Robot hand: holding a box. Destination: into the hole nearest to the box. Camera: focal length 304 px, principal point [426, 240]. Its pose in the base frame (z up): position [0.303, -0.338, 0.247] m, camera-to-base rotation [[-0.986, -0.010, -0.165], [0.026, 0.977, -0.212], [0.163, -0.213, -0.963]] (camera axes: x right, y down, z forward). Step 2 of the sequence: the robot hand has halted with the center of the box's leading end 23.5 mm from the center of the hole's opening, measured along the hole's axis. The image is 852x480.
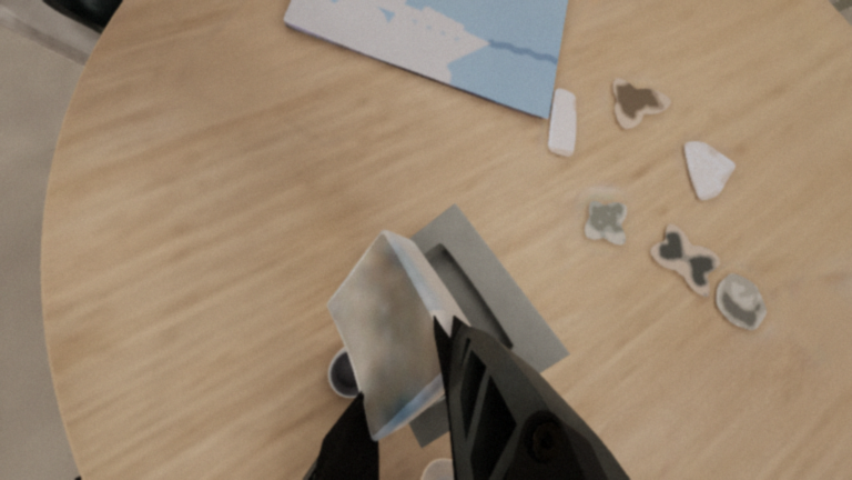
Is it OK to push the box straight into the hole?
Not yet. Tilt the box's rear end 5.1° toward the bottom of the picture and 14.8° to the near side, pivoting on its leading end. Twist it 3.4° clockwise, as seen from its rear end. Shift the box 5.0 mm to the near side. Then slide it straight in.
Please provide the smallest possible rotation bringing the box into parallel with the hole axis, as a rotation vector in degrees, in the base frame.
[-2, -15, 1]
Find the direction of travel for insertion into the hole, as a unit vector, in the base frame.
[-0.47, 0.00, -0.88]
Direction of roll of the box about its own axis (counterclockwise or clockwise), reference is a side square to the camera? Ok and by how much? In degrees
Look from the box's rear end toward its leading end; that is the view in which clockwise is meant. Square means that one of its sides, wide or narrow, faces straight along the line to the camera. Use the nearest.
33.9° counterclockwise
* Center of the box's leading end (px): [409, 326]
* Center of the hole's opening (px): [435, 320]
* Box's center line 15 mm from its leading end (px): [387, 326]
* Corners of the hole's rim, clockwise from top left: [367, 297], [442, 240], [519, 349], [428, 409]
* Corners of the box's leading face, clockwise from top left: [414, 238], [493, 356], [404, 426], [350, 304]
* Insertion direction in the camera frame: [0.32, 0.19, 0.93]
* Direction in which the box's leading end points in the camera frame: [0.57, 0.21, 0.80]
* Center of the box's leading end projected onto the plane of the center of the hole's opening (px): [426, 322]
